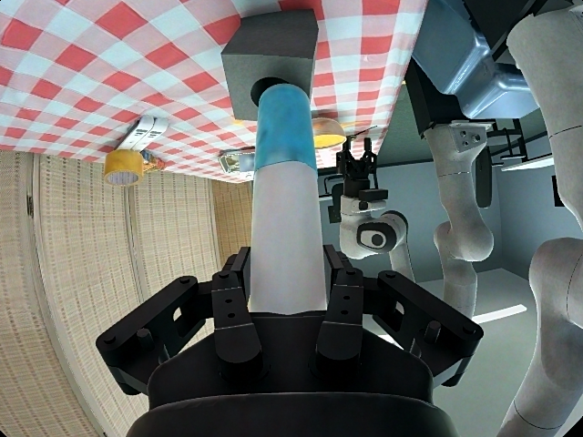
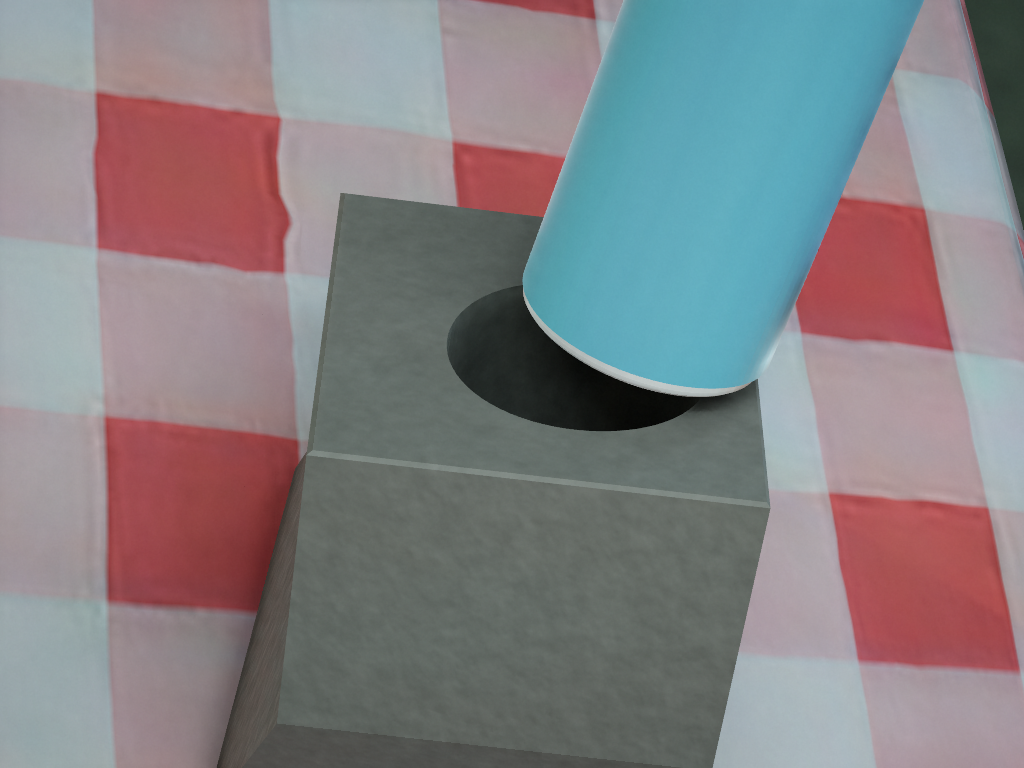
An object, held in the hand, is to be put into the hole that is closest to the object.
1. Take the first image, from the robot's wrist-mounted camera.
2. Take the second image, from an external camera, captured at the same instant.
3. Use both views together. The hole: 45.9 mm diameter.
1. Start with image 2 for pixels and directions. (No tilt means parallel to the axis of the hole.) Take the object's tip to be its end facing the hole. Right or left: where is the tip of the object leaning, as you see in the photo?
left

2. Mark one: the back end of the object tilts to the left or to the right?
right

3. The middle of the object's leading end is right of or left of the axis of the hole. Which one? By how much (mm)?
right, 9.9 mm

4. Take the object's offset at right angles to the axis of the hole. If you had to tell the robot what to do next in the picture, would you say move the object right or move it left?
I'd say move it left.
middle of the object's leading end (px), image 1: [284, 101]

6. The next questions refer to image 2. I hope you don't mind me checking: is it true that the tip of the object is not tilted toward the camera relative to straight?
No

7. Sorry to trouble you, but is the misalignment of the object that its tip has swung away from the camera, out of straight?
No
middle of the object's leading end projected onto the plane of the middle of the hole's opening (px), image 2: [633, 361]
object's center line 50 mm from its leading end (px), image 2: [738, 81]
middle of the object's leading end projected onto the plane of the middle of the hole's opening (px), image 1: [285, 97]
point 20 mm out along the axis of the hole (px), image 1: [270, 111]

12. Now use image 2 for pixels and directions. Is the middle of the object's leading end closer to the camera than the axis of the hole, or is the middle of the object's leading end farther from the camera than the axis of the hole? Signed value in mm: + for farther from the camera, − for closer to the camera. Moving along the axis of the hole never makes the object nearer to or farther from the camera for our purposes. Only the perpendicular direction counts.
1.4

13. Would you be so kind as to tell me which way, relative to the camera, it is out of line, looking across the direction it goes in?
Away from the camera
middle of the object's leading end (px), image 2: [639, 331]
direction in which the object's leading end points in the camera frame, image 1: [-0.03, -0.91, 0.41]
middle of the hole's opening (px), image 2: [576, 355]
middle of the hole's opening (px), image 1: [274, 96]
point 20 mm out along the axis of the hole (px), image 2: [593, 258]
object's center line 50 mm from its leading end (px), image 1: [284, 141]

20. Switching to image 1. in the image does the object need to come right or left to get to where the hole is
left

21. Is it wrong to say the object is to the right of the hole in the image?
No
